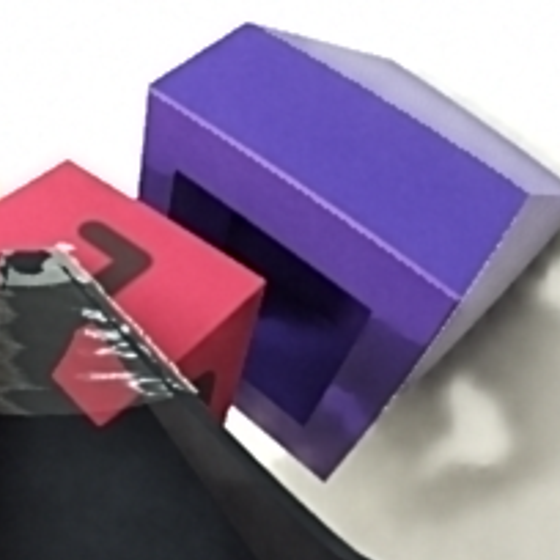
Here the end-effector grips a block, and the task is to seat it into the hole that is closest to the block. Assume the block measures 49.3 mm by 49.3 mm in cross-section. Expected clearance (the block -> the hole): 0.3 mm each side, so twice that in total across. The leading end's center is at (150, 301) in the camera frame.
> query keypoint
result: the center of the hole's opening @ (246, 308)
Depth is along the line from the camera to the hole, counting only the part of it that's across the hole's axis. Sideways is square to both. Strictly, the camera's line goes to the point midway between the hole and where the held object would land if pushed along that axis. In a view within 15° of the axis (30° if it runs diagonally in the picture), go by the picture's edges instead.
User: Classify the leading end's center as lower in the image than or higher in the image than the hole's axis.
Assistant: Higher
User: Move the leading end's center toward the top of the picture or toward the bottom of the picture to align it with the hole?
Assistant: Down
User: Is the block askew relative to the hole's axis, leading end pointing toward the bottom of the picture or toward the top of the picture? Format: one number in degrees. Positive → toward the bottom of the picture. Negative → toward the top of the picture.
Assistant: 1
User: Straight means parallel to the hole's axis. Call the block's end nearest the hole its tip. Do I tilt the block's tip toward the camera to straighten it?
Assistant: Yes.
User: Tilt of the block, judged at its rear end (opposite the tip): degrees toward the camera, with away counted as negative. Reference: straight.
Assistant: 5°
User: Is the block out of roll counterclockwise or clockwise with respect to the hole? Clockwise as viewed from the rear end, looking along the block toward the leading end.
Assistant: Counterclockwise
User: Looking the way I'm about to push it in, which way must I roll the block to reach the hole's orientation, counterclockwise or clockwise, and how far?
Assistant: Clockwise, 6°.
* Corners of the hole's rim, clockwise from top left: (175, 168), (373, 311), (303, 427), (153, 304)
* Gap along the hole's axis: 17 mm
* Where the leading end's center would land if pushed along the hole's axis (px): (203, 256)
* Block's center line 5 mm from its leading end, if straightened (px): (134, 315)
